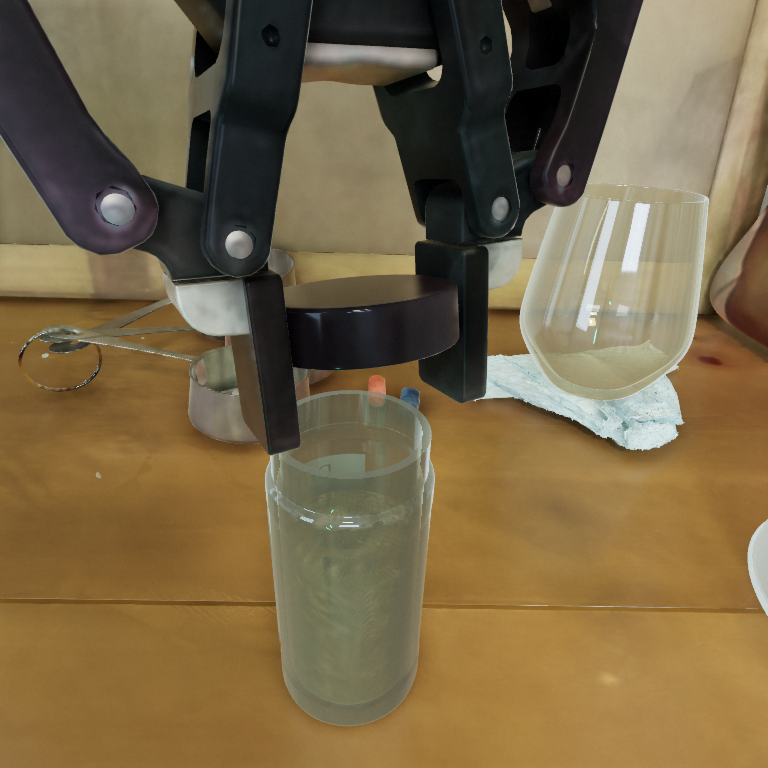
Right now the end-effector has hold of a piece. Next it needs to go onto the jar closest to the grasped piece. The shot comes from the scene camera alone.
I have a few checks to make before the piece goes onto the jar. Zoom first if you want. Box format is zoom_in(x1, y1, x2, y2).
zoom_in(140, 290, 450, 600)
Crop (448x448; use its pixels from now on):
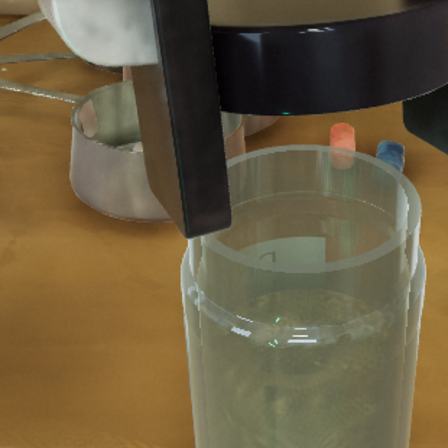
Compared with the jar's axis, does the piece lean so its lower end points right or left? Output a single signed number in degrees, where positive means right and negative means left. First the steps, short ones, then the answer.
Lower end at [322, 73]
10 mm back along its center line: [316, 11]
If it were straight, that would be at [322, 13]
The difference has a component of 6.2 px left
At about 6.48 px/mm, that's 6.2 / 6.48 = 1.0 mm
Its back end leans asin(1.0 / 10) = 6° that way, so its lower end points right
Answer: 6
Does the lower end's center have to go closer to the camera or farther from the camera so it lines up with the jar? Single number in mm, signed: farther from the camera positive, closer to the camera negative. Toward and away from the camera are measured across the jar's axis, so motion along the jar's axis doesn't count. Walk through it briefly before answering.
Lower end at [322, 73], jar at [304, 200]
Gap along the axis ≈ 20.0 mm
Pushed straight on, it lands at [321, 181]
Its miss has a component of 19.0 px farther from the camera
Scale that way ≈ 3.16 px/mm
Offset = 19.0 / 3.16 = 6.0 mm
Answer: -6.0
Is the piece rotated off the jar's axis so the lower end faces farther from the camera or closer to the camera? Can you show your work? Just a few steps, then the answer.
If it were straight, the piece would be seen about 67° from end-on
It's seen about 76° from end-on
Its back end leans 76 - 67 = 9° farther from the camera, so its lower end points closer to the camera
Answer: Closer
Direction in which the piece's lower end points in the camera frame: [0.07, 0.94, 0.33]
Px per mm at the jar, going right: 6.1
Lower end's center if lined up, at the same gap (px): [304, 89]
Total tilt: 11°
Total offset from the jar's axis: 6.6 mm
